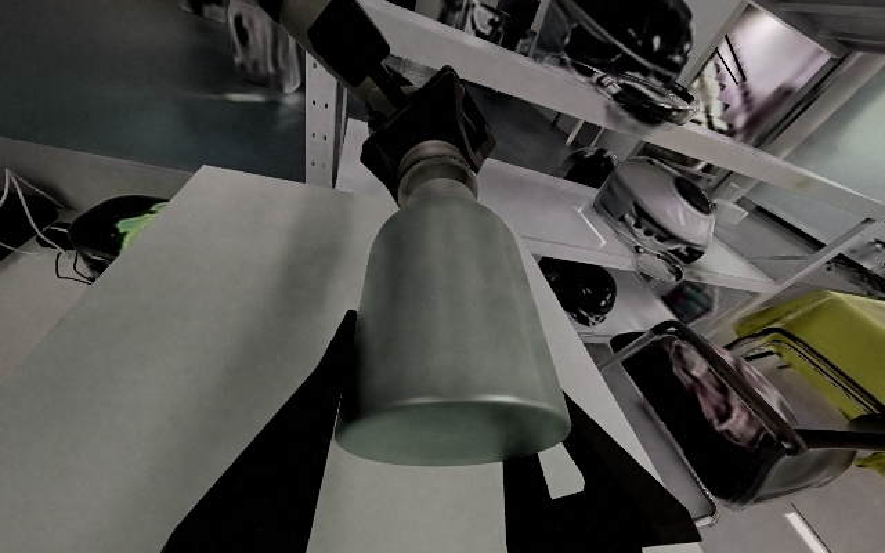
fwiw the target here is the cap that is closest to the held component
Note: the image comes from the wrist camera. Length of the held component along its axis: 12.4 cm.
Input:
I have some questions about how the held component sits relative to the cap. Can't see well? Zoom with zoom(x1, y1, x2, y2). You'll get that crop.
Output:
zoom(120, 40, 630, 550)
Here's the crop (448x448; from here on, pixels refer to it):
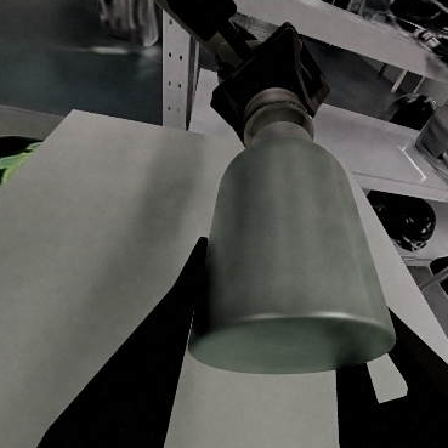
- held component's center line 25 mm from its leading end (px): (283, 173)
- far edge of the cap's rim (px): (285, 164)
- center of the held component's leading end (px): (282, 149)

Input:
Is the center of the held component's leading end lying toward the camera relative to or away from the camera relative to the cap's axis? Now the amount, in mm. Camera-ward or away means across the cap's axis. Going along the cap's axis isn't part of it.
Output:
0 mm

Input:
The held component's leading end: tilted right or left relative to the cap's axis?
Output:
right
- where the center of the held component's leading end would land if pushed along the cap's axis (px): (279, 137)

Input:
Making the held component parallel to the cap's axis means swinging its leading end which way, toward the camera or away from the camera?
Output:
away
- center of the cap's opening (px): (279, 138)
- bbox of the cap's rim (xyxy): [246, 105, 311, 165]
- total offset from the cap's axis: 0 mm
